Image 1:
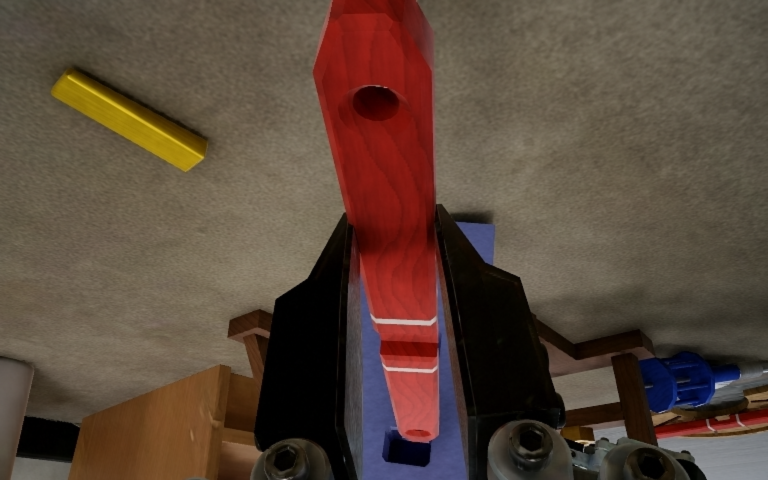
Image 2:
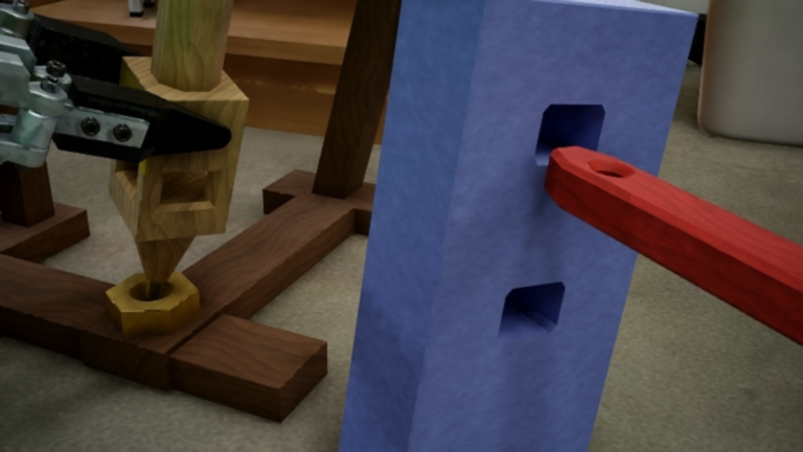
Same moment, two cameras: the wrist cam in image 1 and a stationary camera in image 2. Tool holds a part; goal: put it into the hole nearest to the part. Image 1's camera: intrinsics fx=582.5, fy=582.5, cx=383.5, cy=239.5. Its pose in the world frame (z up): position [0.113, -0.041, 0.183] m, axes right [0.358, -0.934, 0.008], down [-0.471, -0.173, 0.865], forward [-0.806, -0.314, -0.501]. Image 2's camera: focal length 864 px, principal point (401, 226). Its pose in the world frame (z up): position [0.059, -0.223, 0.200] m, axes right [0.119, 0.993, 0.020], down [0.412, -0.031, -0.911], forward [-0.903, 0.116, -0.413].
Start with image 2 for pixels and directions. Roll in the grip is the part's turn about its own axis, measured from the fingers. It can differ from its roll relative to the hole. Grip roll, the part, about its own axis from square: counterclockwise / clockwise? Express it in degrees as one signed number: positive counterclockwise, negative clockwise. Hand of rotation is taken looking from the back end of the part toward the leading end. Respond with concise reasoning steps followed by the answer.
Across its leading end, its midline runs from (553, 188) to (562, 145)
Square in the fingers, that would run from (556, 188) to (560, 145)
So it's rolled about 8° clockwise
Answer: -8
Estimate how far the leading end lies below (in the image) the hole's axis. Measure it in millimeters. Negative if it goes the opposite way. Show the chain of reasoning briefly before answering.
Leading end at (558, 167), hole at (570, 134)
Gap along the axis ≈ 3.3 mm
Pushed straight in, it lands at (549, 163)
Its miss has a component of 34.5 px down in the image
Scale that way ≈ 3.92 px/mm
Offset = 34.5 / 3.92 = 8.8 mm
Answer: 8.8
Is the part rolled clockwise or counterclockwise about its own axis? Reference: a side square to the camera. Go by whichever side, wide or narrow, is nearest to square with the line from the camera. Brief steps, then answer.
Across its leading end, its midline runs from (553, 188) to (562, 145)
Square to the camera, that would run from (546, 187) to (569, 146)
So it's rolled about 25° counterclockwise
Answer: Counterclockwise
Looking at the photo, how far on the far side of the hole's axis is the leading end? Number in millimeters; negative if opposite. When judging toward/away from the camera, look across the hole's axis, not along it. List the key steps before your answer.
Leading end at (558, 167), hole at (570, 134)
Gap along the axis ≈ 3.3 mm
Pushed straight in, it lands at (549, 163)
Its miss has a component of 7.2 px toward the camera
Scale that way ≈ 2.67 px/mm
Offset = 7.2 / 2.67 = 2.7 mm
Answer: -2.7
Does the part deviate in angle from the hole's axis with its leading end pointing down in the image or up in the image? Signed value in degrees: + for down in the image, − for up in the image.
-2
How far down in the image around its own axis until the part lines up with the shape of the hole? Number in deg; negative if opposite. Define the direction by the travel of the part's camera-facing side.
-3
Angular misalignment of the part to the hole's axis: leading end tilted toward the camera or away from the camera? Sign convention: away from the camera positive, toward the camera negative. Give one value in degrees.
-1
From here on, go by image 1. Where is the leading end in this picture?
(419, 429)
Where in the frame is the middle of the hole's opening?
(407, 446)
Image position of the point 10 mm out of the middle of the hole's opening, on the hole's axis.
(406, 442)
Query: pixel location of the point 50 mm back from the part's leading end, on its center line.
(415, 395)
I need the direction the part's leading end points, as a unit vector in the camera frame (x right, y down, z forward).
[0.08, 0.54, 0.84]
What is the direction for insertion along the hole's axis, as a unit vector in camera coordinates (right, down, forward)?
[0.08, 0.50, 0.86]
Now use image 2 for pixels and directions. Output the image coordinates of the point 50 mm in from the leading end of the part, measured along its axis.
(716, 249)
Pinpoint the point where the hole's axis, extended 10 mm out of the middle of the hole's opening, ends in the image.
(597, 145)
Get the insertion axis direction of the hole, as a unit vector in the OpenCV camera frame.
[-0.54, -0.36, 0.76]
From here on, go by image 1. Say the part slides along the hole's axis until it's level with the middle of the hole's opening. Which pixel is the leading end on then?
(420, 431)
